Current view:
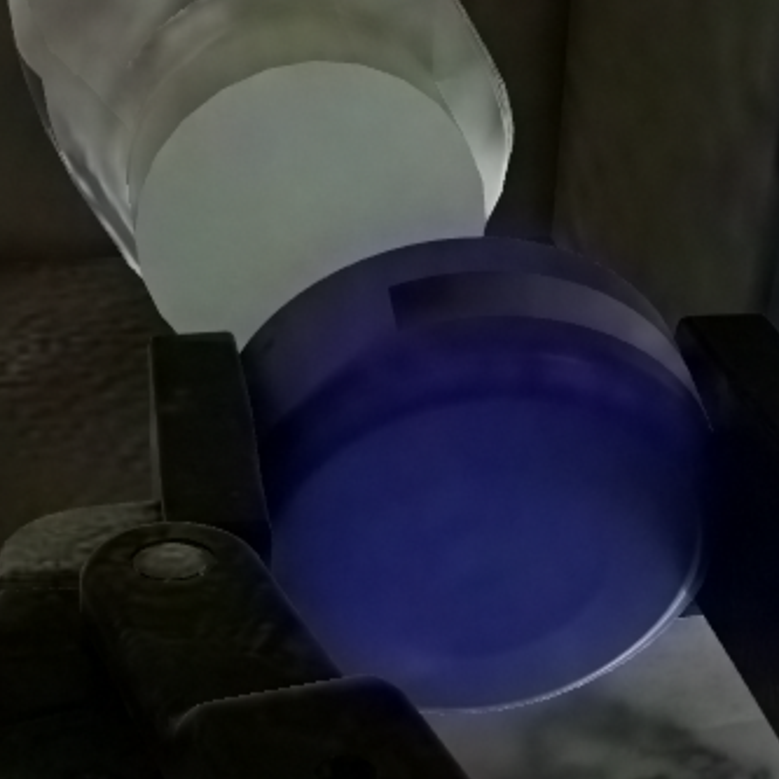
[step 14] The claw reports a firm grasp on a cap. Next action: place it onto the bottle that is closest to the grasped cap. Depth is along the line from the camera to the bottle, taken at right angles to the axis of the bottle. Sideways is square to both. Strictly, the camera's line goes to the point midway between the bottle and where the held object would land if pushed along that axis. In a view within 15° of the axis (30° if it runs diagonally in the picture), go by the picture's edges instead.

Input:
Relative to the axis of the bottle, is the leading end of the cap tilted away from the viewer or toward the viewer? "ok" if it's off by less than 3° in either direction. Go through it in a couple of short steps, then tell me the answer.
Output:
If it were straight, the cap would be seen about 30° from end-on
It's seen about 40° from end-on
Its tail end leans 40 - 30 = 10° away from the viewer, so its leading end points toward the viewer
Answer: toward

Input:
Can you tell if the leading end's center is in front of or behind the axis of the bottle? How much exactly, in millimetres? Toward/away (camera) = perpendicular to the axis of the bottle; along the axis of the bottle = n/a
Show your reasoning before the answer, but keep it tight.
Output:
Leading end at (444,423), bottle at (310,229)
Gap along the axis ≈ 41.4 mm
Pushed straight on, it lands at (371,239)
Its miss has a component of 30.2 px away from the viewer
Scale that way ≈ 8.81 px/mm
Offset = 30.2 / 8.81 = 3.4 mm
Answer: 3.4 mm behind

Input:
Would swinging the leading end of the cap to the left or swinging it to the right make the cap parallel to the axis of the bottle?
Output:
left
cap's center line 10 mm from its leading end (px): (463,500)
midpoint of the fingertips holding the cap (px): (445,421)
